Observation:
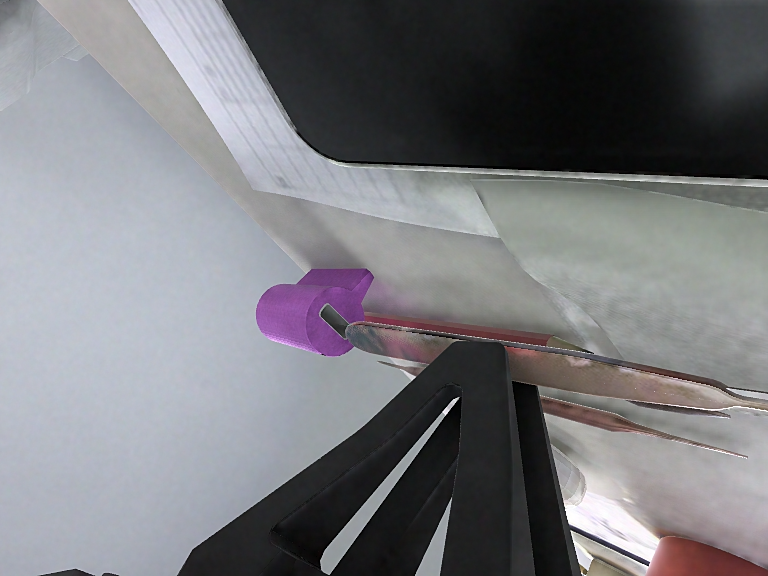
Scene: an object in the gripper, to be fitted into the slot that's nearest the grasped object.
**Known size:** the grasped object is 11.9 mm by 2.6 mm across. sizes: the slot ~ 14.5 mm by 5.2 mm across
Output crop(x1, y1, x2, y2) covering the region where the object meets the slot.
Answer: crop(260, 220, 450, 410)
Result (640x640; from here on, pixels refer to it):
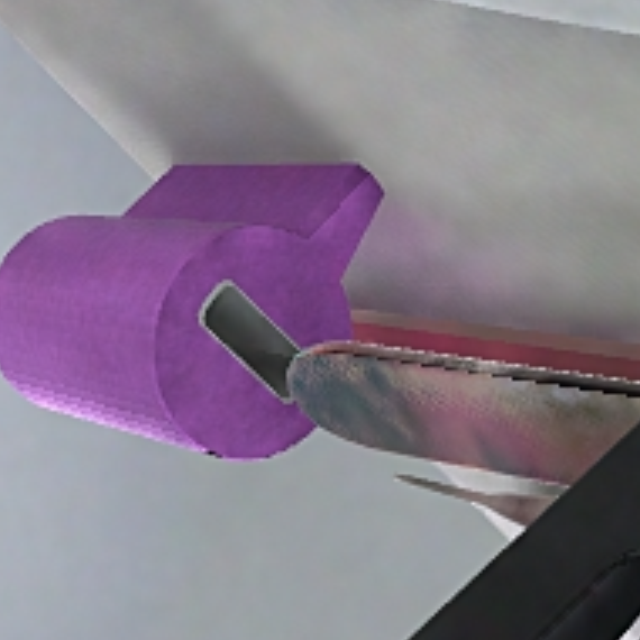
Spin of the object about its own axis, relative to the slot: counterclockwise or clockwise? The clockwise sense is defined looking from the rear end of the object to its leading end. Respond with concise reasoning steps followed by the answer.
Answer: Across its leading end, its midline runs from x=284, y=359 to x=304, y=410
Matched to the slot, that would run from x=277, y=367 to x=311, y=402
So it's rolled about 23° clockwise
=> clockwise
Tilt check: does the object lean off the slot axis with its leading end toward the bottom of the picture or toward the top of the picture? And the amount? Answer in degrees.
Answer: 1 degree down
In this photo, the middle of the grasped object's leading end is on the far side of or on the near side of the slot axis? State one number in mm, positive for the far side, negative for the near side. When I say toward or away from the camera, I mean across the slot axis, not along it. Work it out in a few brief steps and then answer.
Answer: Leading end at x=294, y=385, slot at x=257, y=342
Gap along the axis ≈ 2.4 mm
Pushed straight in, it lands at x=282, y=382
Its miss has a component of 31.2 px to the far side
Scale that way ≈ 7.9 px/mm
Offset = 31.2 / 7.9 = 3.9 mm
=> 3.9
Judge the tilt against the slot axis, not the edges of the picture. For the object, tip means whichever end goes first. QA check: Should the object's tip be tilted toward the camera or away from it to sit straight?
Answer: The tip should be tilted 7° away from the camera.
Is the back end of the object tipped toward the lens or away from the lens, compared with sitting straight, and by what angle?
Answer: Away from the lens, 7°
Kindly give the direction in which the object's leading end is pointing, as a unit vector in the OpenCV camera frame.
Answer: [-0.71, -0.03, 0.70]
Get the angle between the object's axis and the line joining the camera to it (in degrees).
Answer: 41
